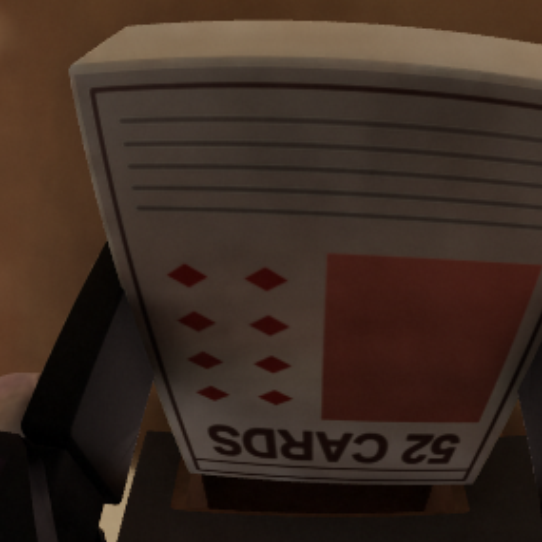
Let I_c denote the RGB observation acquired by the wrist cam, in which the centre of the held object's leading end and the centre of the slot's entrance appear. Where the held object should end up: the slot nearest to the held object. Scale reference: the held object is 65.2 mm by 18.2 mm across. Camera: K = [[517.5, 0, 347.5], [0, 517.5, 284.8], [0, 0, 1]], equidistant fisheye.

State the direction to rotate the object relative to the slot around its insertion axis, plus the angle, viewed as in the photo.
counterclockwise, 3°
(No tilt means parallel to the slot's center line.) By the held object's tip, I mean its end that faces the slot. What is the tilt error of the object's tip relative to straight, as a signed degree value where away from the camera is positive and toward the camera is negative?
+9°
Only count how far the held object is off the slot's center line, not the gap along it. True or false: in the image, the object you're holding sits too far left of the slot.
False
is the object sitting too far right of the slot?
yes
